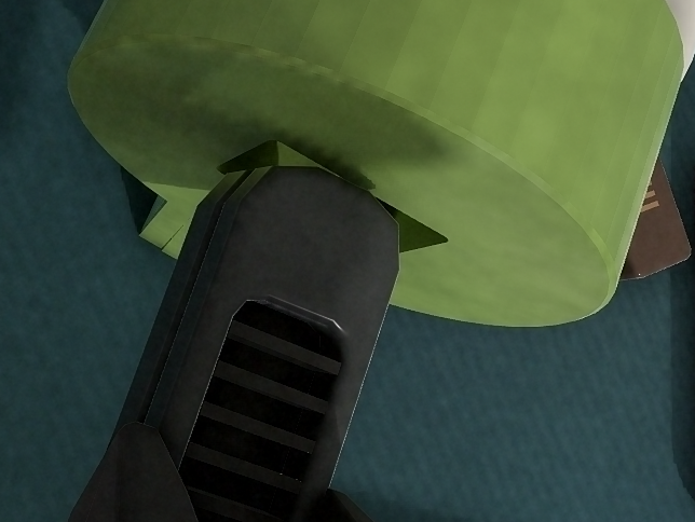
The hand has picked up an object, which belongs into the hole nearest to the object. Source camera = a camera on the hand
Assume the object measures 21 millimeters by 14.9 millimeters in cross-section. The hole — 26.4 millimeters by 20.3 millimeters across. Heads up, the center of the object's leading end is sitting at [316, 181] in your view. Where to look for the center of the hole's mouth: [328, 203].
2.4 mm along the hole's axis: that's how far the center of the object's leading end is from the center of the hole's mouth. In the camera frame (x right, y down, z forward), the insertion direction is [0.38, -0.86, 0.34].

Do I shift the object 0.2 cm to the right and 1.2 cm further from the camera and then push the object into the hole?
No. Swing the object's rear end 3.7° to the left and 6.6° nearer to the camera, pivoting on its leading end. Turn it 4.5° anticlockwise, as seen from its rear end. Then make that move, and slide it straight in.
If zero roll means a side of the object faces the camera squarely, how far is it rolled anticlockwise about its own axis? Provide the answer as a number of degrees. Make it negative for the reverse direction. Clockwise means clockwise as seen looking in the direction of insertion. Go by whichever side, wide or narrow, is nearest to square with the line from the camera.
-24.5
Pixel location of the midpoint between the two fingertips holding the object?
[212, 499]
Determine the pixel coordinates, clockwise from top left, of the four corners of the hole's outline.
[213, 168], [272, 137], [452, 240], [375, 258]
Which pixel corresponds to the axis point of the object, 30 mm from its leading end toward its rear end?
[230, 429]
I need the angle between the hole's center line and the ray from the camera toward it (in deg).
71.1°
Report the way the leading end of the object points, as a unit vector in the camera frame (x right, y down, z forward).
[0.33, -0.92, 0.23]
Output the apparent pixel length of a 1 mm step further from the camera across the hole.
2.5
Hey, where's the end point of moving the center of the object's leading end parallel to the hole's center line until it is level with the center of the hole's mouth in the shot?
[323, 164]
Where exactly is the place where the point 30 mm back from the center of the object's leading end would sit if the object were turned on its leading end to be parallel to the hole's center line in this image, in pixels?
[214, 420]
